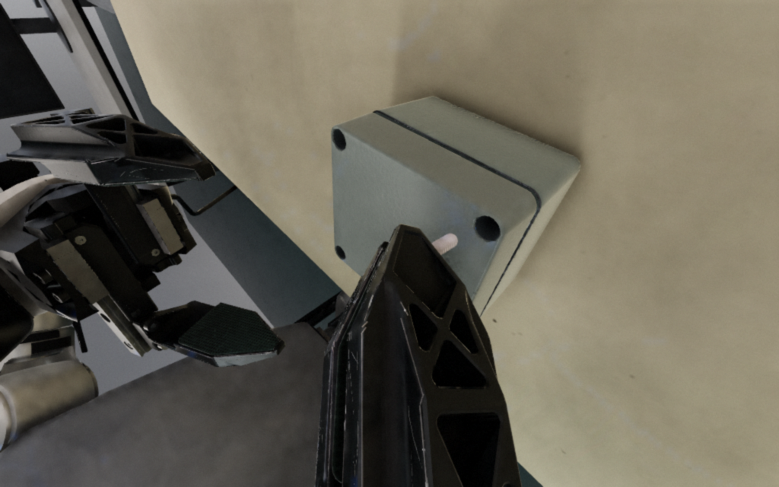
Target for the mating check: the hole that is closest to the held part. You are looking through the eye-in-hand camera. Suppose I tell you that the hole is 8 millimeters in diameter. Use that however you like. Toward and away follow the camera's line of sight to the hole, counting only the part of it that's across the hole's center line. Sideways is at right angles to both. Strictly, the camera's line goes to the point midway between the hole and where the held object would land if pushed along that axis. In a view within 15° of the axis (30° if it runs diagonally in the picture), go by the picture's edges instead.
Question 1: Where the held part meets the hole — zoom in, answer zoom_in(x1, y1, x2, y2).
zoom_in(410, 170, 510, 270)
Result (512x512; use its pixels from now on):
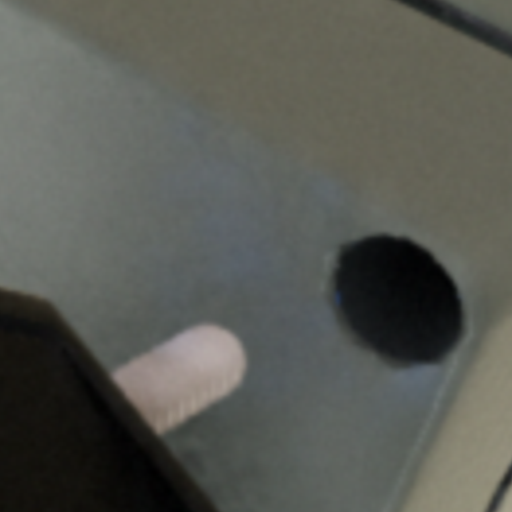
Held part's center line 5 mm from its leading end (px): [163, 387]
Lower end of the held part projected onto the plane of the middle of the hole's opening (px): [312, 285]
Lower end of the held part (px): [221, 353]
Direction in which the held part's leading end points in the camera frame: [0.74, -0.38, 0.55]

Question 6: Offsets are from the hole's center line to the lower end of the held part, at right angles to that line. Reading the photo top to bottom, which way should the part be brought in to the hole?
Toward the bottom
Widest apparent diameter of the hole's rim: 146 px
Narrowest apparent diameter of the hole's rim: 111 px

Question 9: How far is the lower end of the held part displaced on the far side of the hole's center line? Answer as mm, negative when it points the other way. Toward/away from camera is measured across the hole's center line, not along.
3.7
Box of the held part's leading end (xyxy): [192, 318, 252, 387]
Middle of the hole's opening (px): [392, 303]
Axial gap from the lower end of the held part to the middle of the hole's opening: 9.2 mm
